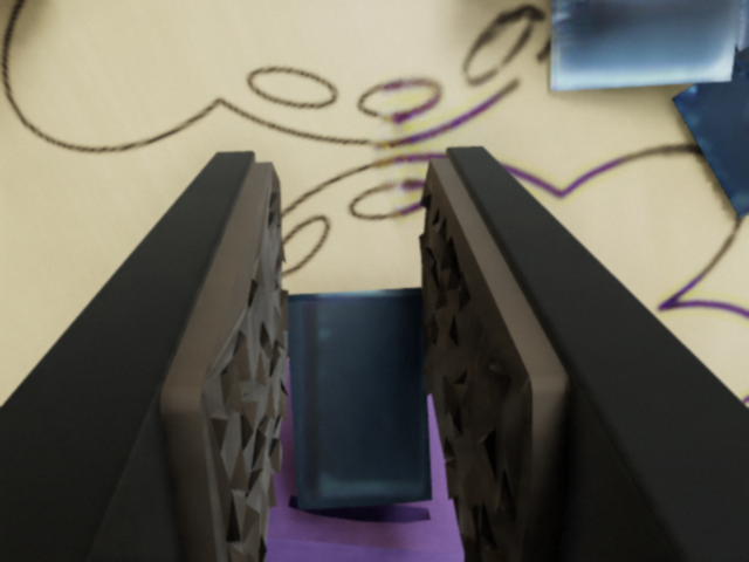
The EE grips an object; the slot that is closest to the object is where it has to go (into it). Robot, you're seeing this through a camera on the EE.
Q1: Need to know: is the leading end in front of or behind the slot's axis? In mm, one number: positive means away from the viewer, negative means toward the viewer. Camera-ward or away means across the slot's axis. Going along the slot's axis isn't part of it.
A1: -5

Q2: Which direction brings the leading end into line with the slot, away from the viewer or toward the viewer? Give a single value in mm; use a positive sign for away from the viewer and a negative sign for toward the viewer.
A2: +5

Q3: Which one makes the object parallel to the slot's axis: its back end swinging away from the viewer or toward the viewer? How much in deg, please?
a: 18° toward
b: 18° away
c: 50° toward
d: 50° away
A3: a

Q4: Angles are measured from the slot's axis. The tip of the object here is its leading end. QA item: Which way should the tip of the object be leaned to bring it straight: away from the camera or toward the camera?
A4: The tip should be leaned 18° away from the camera.

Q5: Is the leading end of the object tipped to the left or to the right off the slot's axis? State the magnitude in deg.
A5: 14° right

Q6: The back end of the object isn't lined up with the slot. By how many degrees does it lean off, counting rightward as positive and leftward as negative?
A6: -14°

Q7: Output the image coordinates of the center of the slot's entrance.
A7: [360, 511]

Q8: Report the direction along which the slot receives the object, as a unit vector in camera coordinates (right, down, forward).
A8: [-0.16, 0.91, 0.39]

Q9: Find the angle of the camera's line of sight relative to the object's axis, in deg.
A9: 69

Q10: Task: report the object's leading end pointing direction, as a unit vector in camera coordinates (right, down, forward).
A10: [0.05, 1.00, 0.06]

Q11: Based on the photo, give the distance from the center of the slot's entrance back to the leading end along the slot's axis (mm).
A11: 5

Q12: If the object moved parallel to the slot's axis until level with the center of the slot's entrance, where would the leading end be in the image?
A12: [358, 539]
